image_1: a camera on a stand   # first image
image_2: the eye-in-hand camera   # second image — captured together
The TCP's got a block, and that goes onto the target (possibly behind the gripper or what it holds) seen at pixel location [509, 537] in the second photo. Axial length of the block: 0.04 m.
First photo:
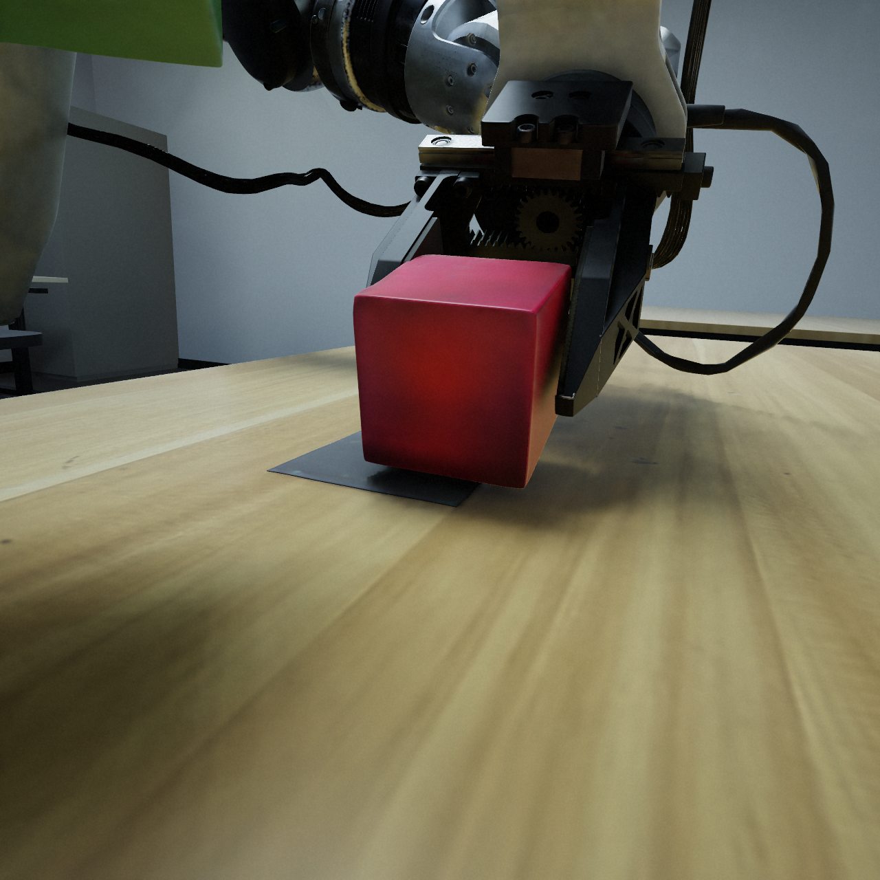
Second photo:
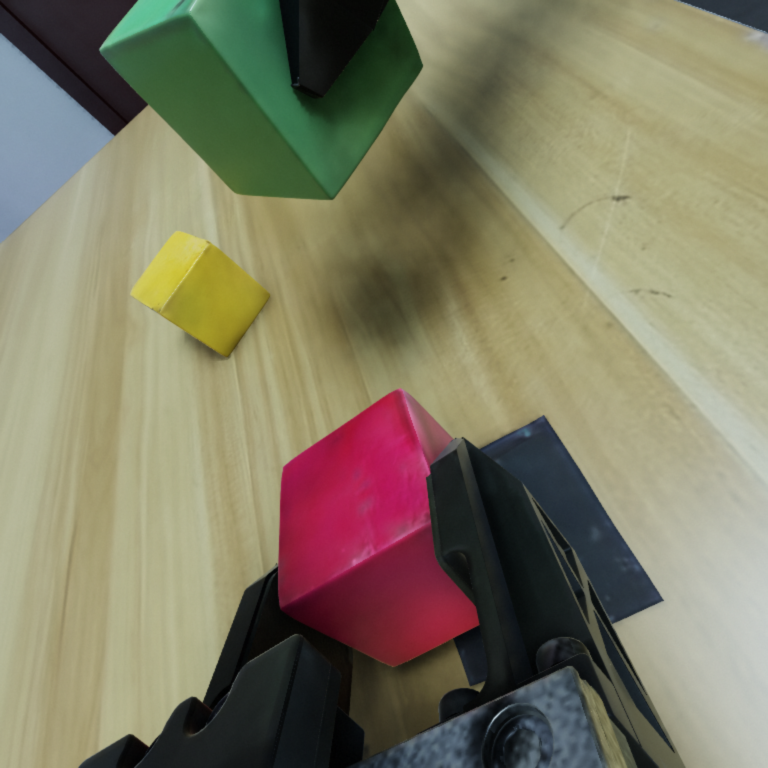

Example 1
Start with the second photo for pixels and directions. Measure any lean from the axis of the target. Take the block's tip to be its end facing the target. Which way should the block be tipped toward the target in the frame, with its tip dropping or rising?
rising
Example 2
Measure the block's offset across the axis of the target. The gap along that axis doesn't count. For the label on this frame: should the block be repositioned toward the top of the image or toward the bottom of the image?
Top
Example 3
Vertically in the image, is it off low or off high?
Low
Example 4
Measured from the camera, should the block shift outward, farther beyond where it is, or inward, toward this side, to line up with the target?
Inward
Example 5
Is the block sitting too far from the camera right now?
Yes
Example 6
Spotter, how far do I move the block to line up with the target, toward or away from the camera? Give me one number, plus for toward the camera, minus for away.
+10.2 mm
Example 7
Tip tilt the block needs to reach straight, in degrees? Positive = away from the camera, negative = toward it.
+13°
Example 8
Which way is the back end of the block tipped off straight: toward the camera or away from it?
The back end is tipped away from the camera.
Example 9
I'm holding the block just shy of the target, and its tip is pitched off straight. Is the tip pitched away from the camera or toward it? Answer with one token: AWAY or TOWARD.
TOWARD
